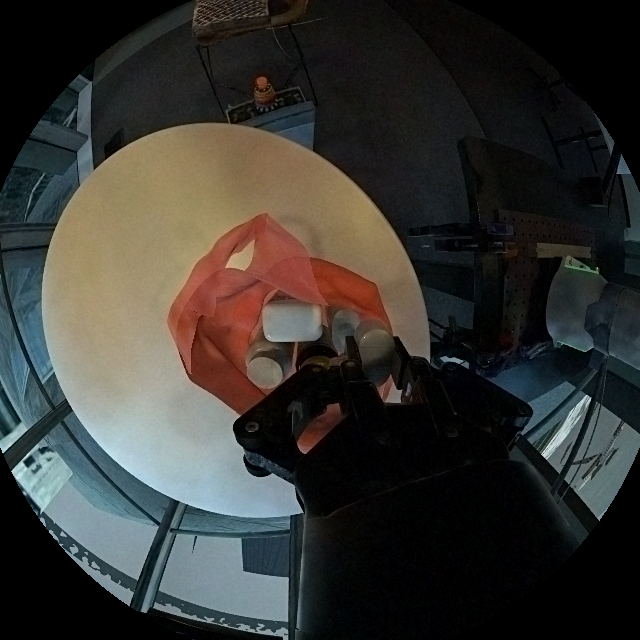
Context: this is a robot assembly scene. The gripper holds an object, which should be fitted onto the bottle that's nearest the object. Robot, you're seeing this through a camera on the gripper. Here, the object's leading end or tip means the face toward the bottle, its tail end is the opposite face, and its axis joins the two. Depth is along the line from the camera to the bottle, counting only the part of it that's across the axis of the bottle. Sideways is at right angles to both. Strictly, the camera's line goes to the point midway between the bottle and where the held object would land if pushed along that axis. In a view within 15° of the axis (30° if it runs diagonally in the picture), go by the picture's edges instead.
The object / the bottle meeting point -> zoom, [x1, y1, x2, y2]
[310, 280, 430, 400]
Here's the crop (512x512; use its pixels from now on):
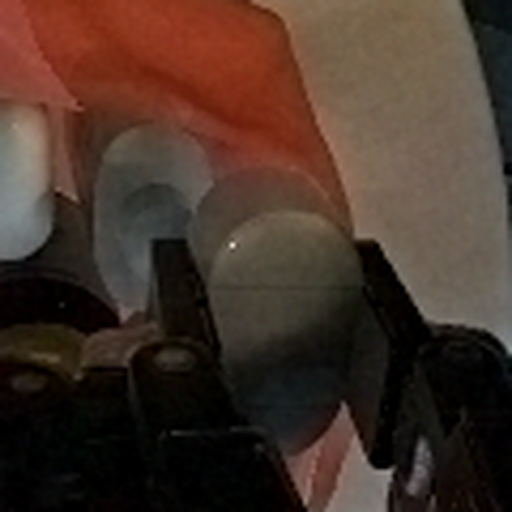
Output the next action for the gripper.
Swing the object's tail end 5 deg right, pivoting on its leading end. Move the object 1.2 cm left and 0.3 cm to the far side. Then slide it straight on.
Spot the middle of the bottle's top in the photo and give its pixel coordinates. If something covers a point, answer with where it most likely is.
[165, 244]
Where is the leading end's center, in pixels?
[256, 289]
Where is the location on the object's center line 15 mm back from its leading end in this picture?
[271, 331]
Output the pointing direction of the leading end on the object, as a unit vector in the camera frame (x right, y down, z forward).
[0.03, -0.34, 0.94]
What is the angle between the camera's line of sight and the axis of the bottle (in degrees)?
23
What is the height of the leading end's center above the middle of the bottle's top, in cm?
4.2
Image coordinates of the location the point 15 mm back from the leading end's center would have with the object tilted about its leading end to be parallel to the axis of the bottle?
[278, 326]
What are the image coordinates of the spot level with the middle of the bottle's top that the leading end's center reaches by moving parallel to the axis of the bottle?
[208, 208]
